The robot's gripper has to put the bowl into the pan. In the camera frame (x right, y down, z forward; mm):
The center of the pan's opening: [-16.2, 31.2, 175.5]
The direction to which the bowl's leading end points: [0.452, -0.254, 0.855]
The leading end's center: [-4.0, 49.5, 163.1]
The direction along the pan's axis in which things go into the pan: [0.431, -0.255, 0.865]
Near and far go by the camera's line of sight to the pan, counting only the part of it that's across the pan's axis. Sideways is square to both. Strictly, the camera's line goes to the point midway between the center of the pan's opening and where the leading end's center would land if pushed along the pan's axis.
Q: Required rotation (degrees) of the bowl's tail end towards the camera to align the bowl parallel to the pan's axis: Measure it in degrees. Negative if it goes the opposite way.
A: 1
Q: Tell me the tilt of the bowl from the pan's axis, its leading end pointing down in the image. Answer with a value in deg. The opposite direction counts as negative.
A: 1
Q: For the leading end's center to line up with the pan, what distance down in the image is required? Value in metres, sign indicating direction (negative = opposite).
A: -0.0232
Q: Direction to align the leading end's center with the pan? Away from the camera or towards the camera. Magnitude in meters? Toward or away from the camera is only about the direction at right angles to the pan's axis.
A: 0.0013 m away
